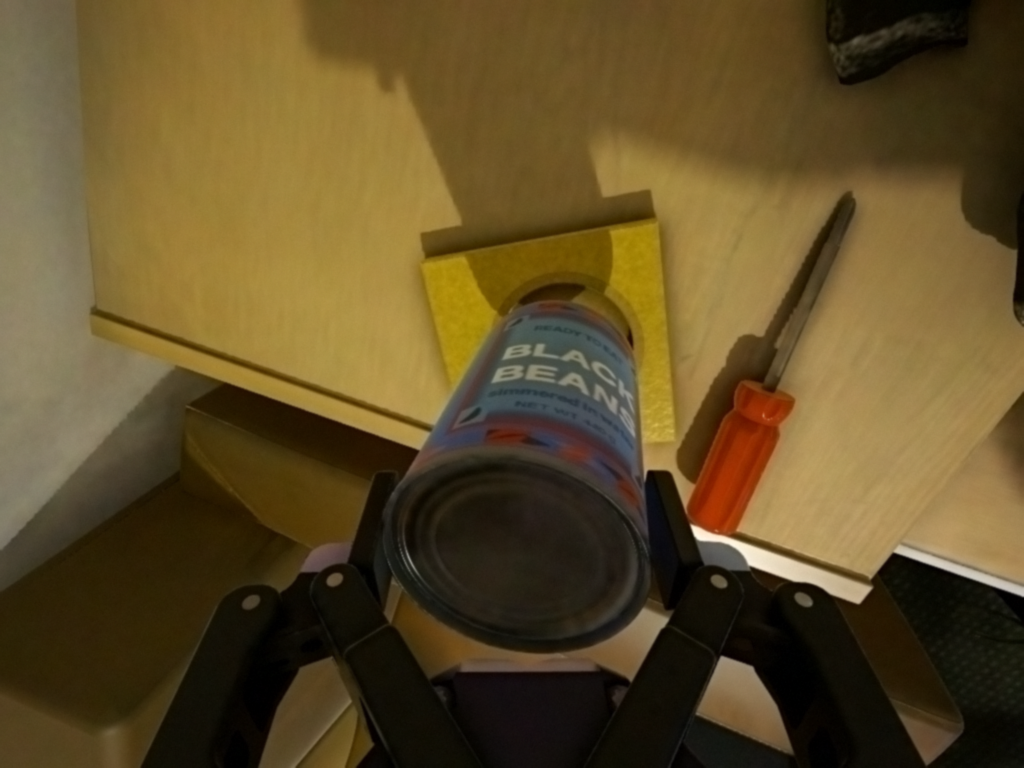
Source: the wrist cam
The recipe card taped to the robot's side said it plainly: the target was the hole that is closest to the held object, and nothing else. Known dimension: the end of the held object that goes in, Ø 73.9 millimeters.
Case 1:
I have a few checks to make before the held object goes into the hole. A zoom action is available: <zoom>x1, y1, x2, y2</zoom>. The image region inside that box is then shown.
<zoom>360, 180, 890, 710</zoom>
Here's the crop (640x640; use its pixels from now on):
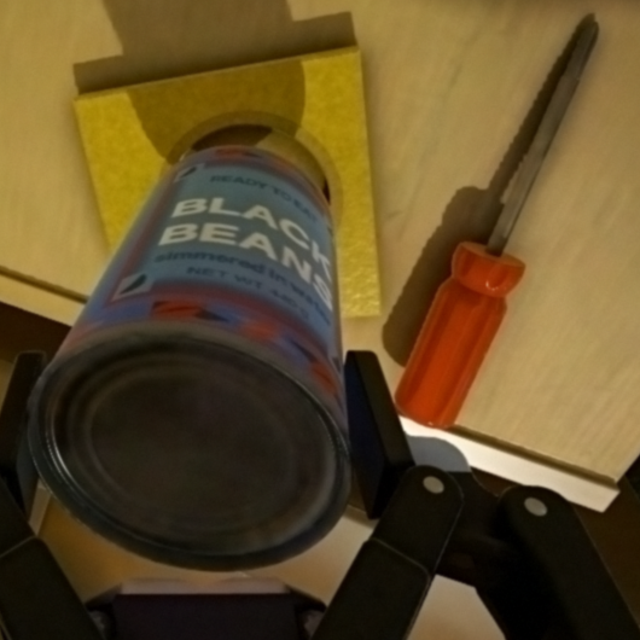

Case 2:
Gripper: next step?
Swing the held object's tail end 2° left and 5° towards the camera, pivoting on its leading end. Shift the held object 4 mm away from the camera. Then slide it straight in.

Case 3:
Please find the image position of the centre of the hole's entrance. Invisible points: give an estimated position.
(247, 204)

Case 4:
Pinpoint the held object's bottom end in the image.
(236, 236)

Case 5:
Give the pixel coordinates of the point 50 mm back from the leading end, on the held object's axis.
(219, 309)

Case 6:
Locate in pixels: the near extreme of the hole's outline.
(272, 127)

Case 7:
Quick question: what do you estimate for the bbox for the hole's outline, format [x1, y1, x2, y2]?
[168, 124, 329, 277]

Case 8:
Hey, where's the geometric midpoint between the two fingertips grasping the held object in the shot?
(196, 350)

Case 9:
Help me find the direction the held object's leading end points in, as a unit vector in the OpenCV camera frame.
[0.19, -0.47, 0.86]

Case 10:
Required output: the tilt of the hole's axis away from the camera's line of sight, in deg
20°

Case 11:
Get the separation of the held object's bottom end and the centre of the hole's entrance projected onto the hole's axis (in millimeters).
50 mm

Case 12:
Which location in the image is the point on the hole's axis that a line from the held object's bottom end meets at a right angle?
(233, 246)

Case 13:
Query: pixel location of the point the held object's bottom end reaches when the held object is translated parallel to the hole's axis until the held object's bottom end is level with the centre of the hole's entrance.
(249, 196)

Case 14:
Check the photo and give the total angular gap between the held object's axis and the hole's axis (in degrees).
6°
